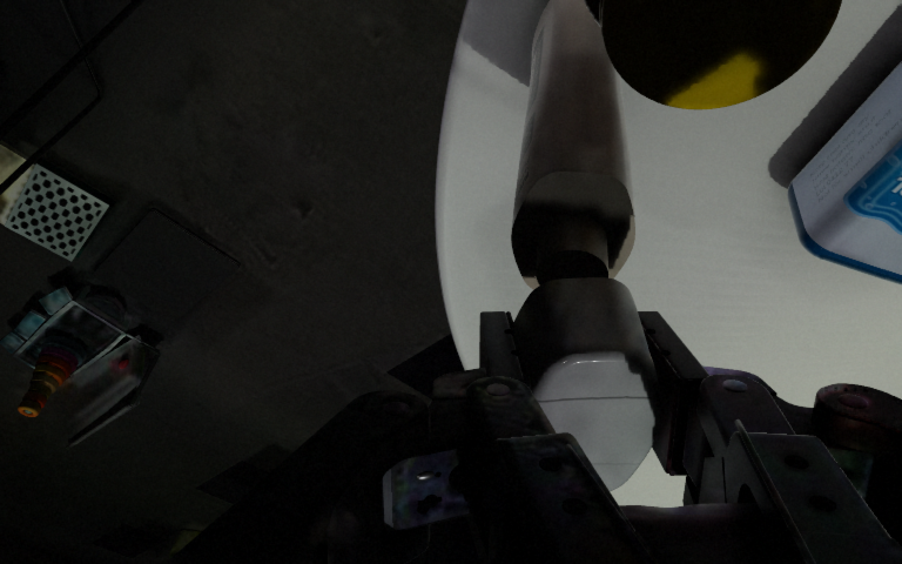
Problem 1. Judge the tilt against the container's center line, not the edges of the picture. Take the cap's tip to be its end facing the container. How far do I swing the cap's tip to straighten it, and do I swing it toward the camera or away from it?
9°, toward the camera
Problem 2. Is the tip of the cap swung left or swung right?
It's swung left.
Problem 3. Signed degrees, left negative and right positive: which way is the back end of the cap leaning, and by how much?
+10°
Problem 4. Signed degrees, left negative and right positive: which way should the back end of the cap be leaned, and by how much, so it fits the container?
-10°
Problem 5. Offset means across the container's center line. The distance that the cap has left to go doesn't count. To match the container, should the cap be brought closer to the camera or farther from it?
Closer
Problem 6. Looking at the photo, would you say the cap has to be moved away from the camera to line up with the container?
No
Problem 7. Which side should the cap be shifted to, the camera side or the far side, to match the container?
The camera side, 2.7 mm.
